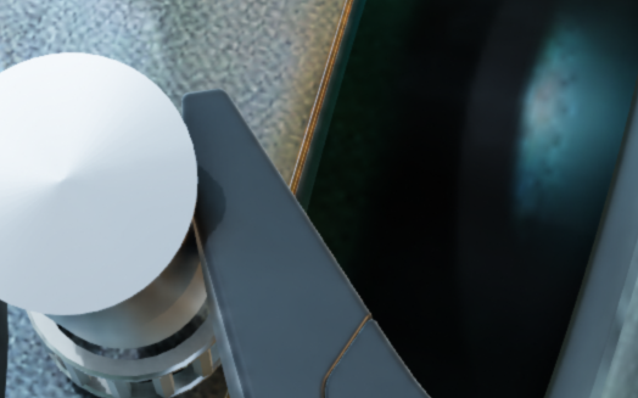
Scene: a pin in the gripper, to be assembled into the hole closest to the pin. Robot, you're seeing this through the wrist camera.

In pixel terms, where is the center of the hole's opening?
(129, 270)

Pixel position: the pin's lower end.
(124, 257)

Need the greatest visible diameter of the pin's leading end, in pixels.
183 px

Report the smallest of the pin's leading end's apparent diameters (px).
180 px

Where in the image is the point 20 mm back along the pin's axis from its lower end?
(101, 229)

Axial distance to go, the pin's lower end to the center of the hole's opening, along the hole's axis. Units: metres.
0.0060 m

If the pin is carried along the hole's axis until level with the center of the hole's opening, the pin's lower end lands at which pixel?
(129, 273)

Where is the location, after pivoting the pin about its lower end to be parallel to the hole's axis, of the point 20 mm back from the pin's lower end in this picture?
(106, 197)

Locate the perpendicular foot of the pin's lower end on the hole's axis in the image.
(124, 254)

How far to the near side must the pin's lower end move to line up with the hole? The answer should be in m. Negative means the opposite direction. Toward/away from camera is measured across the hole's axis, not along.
-0.0003

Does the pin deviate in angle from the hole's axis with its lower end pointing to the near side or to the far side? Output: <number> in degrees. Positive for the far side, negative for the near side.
+8

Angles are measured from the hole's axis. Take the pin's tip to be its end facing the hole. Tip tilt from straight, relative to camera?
8° away from the camera.

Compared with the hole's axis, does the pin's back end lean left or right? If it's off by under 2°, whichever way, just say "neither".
Left

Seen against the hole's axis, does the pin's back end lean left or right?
Left
